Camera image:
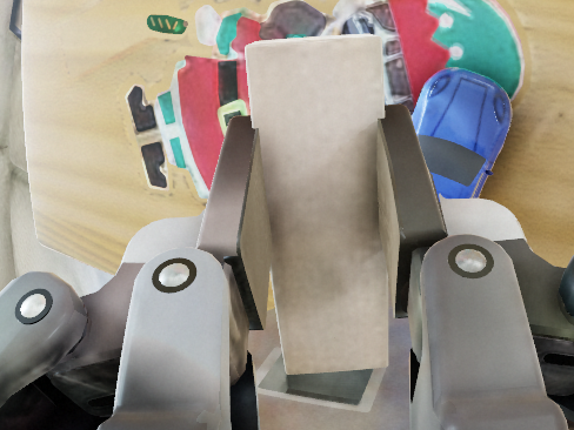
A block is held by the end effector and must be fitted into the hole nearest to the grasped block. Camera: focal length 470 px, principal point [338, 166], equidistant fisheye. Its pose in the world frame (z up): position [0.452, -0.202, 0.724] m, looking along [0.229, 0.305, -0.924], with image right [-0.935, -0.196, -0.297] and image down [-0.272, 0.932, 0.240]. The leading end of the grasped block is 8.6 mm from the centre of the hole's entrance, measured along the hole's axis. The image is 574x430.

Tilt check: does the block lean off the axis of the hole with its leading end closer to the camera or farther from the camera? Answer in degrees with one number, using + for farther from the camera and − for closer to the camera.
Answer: 5

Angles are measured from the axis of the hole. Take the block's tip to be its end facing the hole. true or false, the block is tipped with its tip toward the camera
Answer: false

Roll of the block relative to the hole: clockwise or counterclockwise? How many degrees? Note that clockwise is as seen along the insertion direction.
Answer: counterclockwise, 21°

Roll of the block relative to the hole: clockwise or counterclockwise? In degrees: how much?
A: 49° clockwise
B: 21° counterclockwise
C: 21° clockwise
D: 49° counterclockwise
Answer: B

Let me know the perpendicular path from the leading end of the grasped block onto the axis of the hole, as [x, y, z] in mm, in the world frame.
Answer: [5.5, 1.5, 0.4]

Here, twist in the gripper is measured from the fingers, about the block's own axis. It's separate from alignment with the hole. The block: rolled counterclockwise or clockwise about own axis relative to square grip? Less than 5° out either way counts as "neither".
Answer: neither

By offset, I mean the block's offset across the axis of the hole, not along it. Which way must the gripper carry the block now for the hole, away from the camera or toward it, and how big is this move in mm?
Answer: Away from the camera, 1.8 mm.

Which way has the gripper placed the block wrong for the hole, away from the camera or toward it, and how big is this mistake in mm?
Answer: Toward the camera, 1.8 mm.

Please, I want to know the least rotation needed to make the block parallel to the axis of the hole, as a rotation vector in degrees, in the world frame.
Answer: [4, 1, 2]

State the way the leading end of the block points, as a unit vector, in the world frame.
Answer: [-0.24, 0.97, -0.08]

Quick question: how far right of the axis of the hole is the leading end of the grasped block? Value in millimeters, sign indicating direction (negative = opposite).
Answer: 5.4

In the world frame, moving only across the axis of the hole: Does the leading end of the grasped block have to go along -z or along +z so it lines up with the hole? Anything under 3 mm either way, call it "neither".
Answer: neither

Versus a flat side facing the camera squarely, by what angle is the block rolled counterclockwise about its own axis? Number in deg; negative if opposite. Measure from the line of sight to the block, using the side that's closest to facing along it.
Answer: 0
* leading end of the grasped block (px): [335, 353]
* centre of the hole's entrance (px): [317, 377]
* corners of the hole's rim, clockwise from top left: [282, 352], [375, 365], [358, 405], [256, 387]
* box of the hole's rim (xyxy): [256, 352, 375, 405]
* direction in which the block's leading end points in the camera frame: [0.05, 0.95, 0.32]
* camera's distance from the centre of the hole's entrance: 12.8 cm
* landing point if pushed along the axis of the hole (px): [338, 379]
